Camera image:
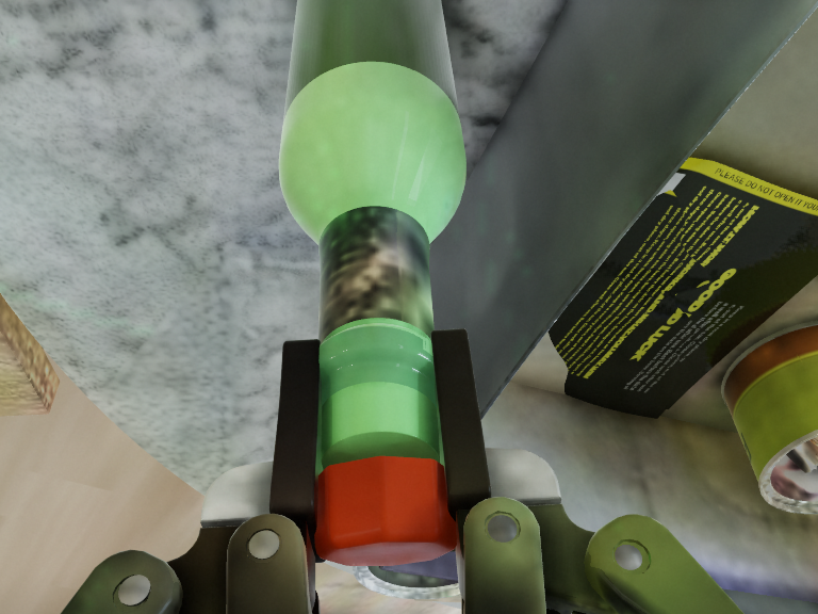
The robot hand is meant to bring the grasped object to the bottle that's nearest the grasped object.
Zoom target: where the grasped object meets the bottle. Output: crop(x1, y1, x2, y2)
crop(260, 370, 490, 600)
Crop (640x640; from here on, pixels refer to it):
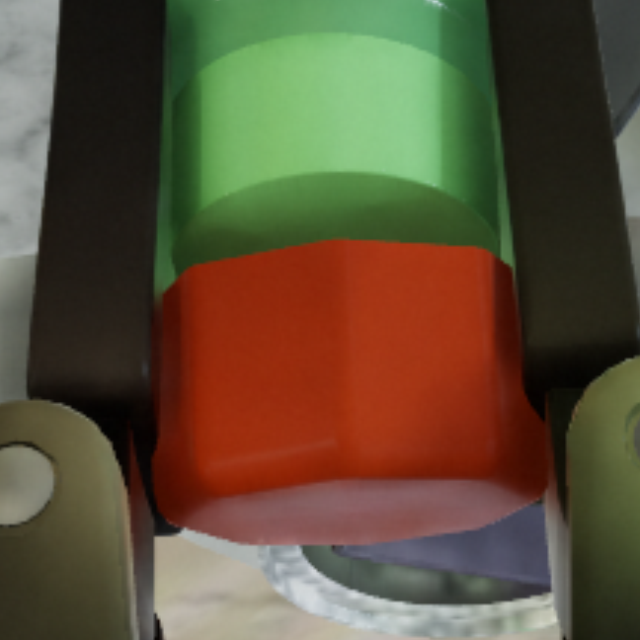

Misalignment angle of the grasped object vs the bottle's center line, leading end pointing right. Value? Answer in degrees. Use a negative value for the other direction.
-2

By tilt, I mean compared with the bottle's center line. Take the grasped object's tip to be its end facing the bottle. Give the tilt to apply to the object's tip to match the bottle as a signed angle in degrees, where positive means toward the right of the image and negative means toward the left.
+2°

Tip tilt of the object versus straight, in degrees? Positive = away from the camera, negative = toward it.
-16°

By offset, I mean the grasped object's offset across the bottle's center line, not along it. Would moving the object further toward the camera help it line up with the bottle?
No

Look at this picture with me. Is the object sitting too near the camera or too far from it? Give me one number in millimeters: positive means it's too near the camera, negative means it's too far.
+2.4 mm

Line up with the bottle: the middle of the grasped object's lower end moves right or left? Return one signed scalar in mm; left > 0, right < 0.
+0.4

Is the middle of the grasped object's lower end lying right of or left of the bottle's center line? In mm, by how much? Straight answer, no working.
right, 0.4 mm
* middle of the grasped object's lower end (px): (342, 295)
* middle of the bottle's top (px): (335, 267)
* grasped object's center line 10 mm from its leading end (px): (351, 456)
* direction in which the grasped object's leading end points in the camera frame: [-0.07, -0.88, 0.47]
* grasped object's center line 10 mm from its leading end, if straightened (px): (346, 440)
